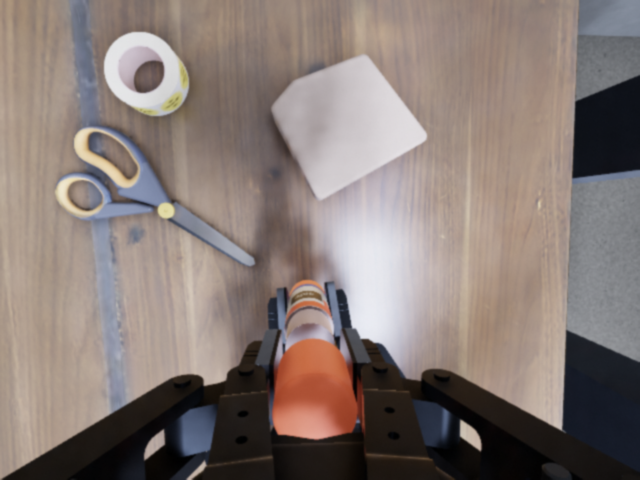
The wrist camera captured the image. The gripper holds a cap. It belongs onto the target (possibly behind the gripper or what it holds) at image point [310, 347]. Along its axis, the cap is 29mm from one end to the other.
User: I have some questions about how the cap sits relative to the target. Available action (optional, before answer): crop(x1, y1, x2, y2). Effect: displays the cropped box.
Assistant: crop(220, 250, 400, 430)
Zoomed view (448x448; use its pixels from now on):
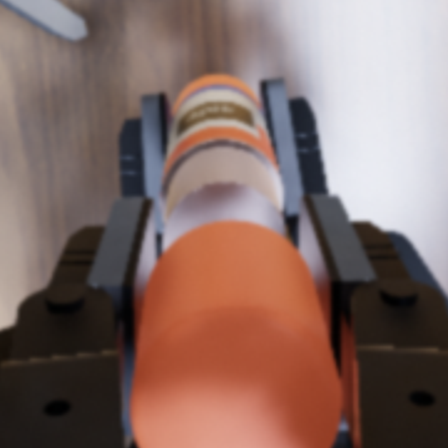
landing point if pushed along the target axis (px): (226, 233)

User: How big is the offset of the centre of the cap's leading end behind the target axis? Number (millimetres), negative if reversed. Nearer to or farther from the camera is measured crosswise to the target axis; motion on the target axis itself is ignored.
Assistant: -1.7
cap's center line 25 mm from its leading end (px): (236, 394)
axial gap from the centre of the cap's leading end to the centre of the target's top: 28.5 mm
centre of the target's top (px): (224, 243)
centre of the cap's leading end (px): (230, 303)
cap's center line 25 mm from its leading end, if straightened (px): (236, 393)
